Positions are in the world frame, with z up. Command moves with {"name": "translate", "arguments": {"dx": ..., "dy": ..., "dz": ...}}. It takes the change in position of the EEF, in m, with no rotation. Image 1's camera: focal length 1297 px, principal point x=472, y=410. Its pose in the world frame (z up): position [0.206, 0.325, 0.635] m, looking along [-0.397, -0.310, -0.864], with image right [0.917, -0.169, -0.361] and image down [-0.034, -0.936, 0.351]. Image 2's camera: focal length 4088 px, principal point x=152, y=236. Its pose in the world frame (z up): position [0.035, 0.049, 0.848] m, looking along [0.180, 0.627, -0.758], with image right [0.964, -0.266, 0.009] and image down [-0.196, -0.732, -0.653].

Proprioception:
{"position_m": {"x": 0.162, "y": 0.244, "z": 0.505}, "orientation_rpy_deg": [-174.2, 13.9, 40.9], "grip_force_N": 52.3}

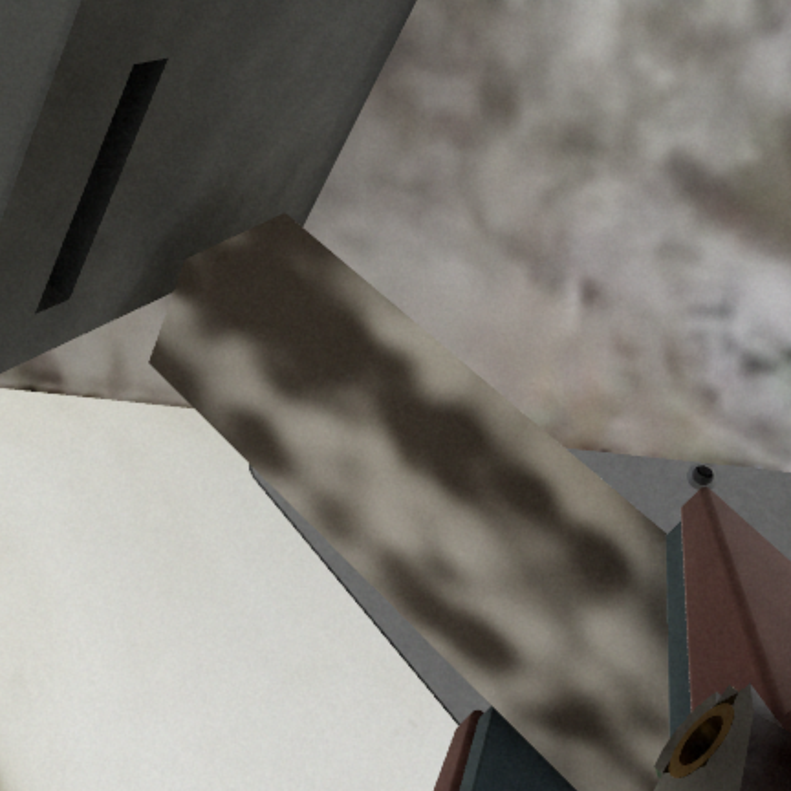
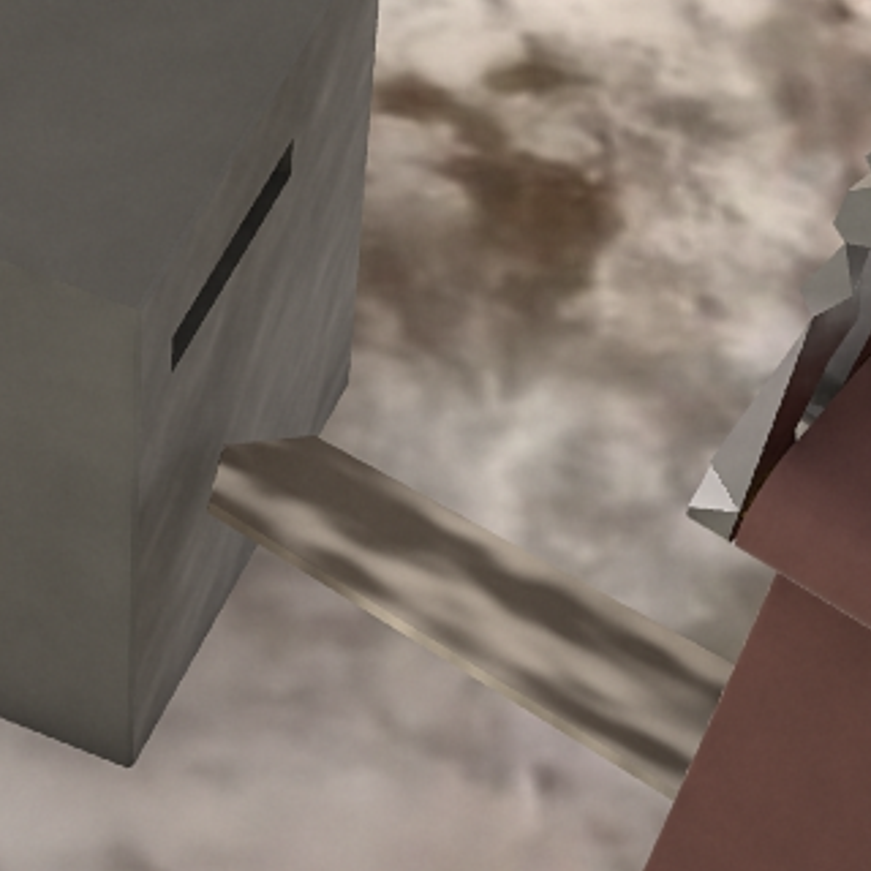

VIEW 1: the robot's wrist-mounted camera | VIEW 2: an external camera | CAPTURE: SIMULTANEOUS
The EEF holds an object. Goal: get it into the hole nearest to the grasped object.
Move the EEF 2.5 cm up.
{"name": "translate", "arguments": {"dx": 0.000, "dy": 0.000, "dz": 0.025}}
